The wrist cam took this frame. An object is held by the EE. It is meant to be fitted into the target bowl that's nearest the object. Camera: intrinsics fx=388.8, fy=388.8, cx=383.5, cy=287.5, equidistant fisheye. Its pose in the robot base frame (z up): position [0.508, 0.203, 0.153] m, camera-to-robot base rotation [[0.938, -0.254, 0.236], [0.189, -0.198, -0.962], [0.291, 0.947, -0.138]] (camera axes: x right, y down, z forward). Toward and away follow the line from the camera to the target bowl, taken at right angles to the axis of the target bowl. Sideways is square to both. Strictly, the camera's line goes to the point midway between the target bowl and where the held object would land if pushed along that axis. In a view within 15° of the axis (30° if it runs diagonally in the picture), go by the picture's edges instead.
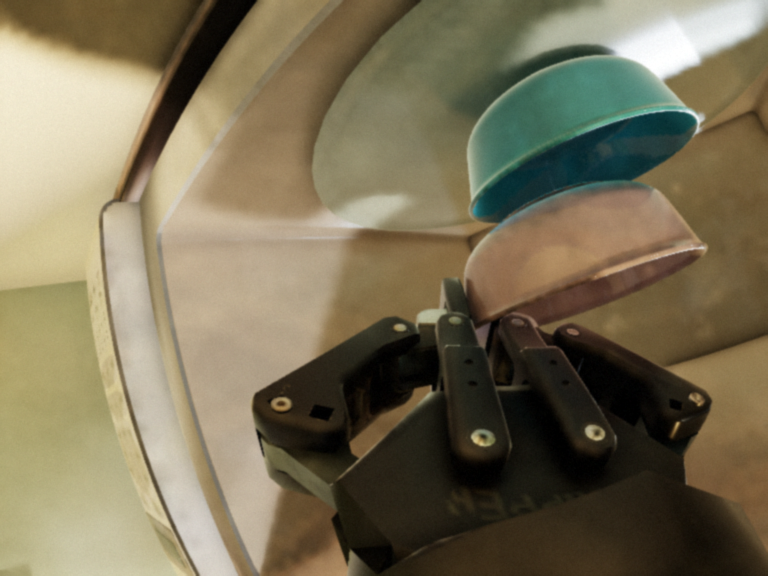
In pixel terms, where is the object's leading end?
(556, 217)

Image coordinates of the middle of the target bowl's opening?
(588, 175)

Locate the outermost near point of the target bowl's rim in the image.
(579, 133)

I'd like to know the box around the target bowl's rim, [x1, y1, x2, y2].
[473, 110, 695, 222]

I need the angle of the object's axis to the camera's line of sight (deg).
72.0

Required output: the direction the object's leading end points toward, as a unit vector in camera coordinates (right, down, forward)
[-0.23, -0.93, 0.27]

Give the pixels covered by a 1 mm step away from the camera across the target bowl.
0.5

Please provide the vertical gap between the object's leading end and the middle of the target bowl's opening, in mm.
12.0

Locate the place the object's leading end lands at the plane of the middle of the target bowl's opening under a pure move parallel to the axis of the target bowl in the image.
(547, 193)

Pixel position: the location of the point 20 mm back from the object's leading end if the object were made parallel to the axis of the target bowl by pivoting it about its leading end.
(572, 258)

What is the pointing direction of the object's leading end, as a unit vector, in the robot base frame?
[0.09, -0.12, -0.99]

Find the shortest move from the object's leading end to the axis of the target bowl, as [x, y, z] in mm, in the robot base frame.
[13.1, 17.1, 0.0]

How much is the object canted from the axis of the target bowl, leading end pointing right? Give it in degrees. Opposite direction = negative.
-1.4

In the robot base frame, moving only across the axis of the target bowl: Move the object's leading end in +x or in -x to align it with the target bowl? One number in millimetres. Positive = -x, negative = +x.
-13.1

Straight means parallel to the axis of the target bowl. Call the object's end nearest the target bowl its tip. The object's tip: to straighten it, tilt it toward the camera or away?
Toward, by 8.6°.

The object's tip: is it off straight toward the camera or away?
Away, by 8.6°.
